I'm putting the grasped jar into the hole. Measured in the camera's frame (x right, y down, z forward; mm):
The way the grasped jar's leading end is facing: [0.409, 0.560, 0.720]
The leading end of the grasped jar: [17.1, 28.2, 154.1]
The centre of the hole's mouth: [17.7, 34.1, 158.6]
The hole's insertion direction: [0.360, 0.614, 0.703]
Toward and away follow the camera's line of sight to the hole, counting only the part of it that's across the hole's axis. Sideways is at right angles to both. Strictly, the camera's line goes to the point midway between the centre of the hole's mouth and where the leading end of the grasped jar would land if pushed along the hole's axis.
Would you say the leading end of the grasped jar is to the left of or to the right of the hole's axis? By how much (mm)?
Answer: right, 2 mm
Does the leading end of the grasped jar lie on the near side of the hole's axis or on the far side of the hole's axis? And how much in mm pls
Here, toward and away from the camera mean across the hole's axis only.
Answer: far side, 1 mm
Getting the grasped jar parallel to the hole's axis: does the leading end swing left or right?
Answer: left
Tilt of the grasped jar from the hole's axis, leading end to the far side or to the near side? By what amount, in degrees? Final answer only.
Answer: far side, 2°
